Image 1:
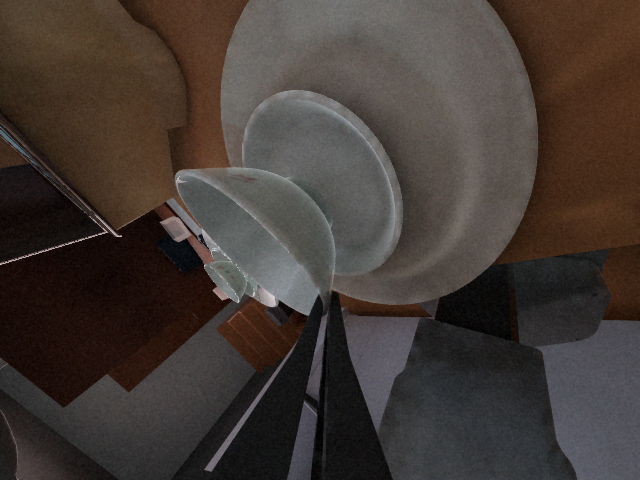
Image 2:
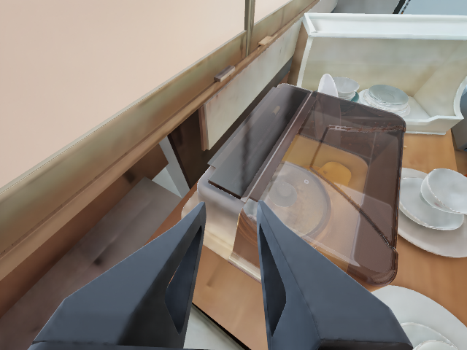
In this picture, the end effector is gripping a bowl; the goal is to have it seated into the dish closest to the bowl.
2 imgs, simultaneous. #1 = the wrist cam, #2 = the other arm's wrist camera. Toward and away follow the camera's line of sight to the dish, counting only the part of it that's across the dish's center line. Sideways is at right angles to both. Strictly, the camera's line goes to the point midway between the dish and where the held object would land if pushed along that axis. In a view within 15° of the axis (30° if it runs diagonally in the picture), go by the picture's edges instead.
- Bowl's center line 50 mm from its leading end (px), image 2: (450, 191)
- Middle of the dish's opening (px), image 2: (428, 200)
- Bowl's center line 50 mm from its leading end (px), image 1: (258, 249)
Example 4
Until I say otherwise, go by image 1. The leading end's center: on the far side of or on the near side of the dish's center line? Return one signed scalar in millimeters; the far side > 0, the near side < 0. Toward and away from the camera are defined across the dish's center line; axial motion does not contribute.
-5.9
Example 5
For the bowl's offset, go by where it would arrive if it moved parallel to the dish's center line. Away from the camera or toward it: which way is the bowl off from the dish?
toward
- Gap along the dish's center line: 4.7 mm
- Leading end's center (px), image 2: (429, 198)
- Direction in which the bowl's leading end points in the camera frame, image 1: [0.58, -0.65, 0.50]
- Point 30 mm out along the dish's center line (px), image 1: (280, 226)
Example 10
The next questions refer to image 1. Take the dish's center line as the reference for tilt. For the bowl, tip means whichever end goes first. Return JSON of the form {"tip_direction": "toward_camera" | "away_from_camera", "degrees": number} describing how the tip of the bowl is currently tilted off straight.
{"tip_direction": "toward_camera", "degrees": 6}
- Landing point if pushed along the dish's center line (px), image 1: (309, 204)
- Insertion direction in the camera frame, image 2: [0.01, 0.57, 0.82]
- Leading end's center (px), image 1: (305, 206)
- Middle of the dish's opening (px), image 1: (305, 207)
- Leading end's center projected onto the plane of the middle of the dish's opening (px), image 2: (428, 199)
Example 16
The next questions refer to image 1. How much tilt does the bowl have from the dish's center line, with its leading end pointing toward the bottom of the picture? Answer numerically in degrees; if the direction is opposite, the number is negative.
-4
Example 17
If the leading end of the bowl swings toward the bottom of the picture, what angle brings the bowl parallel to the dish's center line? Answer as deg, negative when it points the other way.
4
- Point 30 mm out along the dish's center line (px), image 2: (439, 195)
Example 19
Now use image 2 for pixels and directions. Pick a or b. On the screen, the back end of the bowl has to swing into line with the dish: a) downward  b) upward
b
